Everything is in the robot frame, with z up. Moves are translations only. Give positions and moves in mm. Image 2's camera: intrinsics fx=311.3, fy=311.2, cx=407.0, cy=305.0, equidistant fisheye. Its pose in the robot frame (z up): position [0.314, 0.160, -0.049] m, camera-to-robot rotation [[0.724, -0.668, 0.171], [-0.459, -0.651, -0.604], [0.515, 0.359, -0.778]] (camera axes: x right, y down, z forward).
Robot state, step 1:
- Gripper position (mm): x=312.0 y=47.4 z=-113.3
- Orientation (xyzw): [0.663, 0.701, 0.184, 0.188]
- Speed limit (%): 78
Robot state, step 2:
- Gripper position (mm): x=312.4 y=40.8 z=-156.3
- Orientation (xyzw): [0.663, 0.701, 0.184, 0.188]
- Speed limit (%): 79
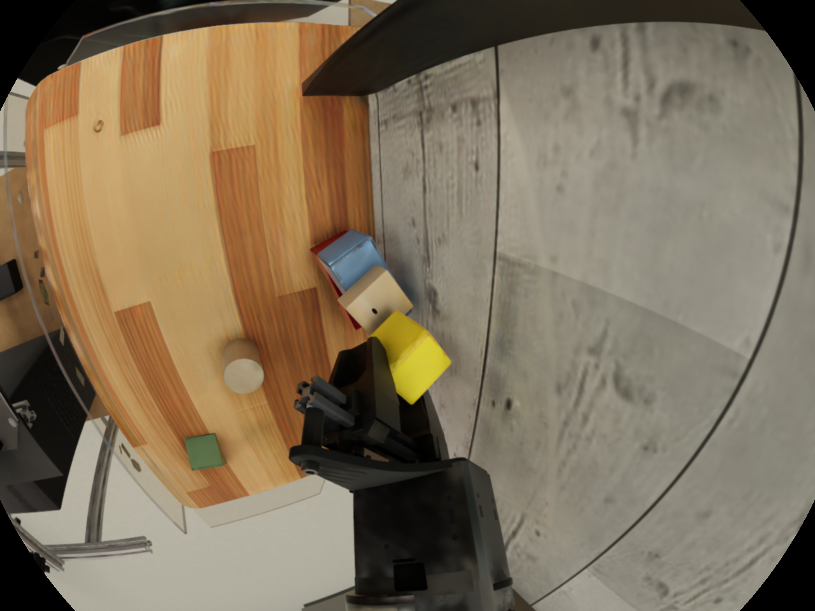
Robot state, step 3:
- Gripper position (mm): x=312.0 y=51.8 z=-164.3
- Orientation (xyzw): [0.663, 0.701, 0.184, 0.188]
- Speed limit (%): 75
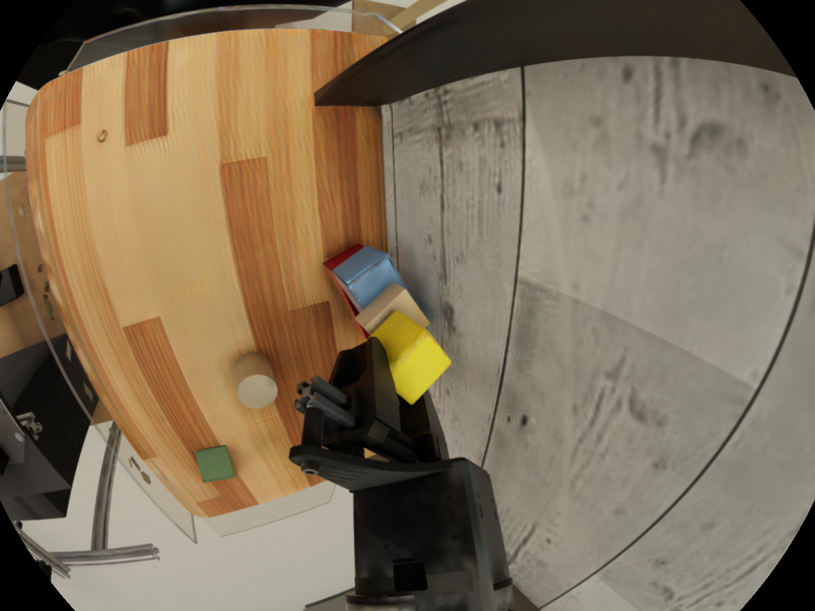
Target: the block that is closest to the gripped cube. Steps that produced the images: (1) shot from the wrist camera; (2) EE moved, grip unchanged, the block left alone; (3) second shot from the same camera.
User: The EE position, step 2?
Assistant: x=312.4 y=40.8 z=-156.3
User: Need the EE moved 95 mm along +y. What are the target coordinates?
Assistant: x=312.0 y=146.8 z=-164.3
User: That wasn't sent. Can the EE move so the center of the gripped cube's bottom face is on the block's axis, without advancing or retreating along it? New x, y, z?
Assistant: x=322.6 y=54.2 z=-164.3
